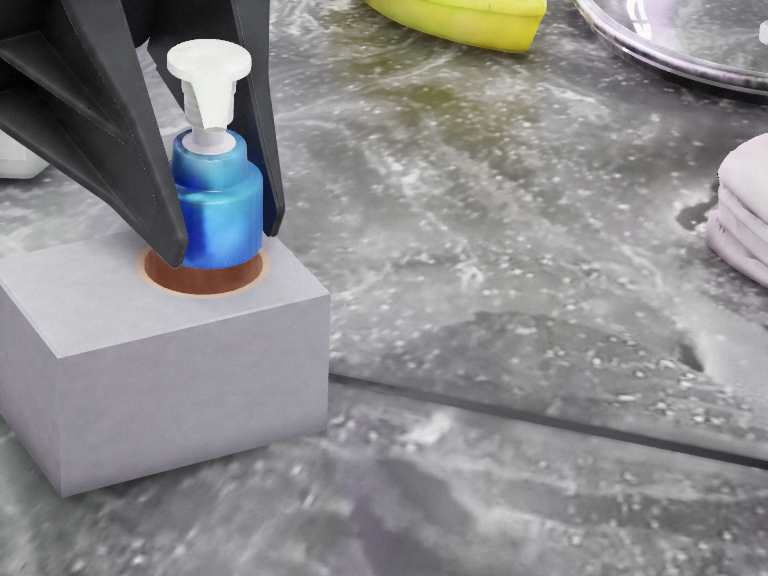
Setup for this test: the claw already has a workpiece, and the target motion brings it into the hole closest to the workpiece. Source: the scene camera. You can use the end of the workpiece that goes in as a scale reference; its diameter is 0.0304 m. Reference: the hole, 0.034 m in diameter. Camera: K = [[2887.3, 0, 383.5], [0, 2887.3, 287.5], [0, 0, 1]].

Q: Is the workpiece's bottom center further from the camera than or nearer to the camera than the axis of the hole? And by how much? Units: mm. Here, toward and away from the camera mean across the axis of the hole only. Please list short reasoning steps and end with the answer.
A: Bottom at [208, 243], hole at [203, 263]
Gap along the axis ≈ 8.1 mm
Pushed straight in, it lands at [208, 268]
Its miss has a component of 4.5 px nearer to the camera
Scale that way ≈ 1.79 px/mm
Offset = 4.5 / 1.79 = 2.5 mm
=> Nearer, 2.5 mm
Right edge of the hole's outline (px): [263, 264]
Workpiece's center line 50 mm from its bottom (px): [210, 83]
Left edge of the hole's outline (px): [142, 263]
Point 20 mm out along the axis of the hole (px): [203, 201]
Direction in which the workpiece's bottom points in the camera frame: [-0.04, 0.86, 0.51]
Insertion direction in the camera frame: [-0.03, 0.86, 0.51]
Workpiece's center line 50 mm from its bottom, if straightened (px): [209, 83]
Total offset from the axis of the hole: 2.9 mm
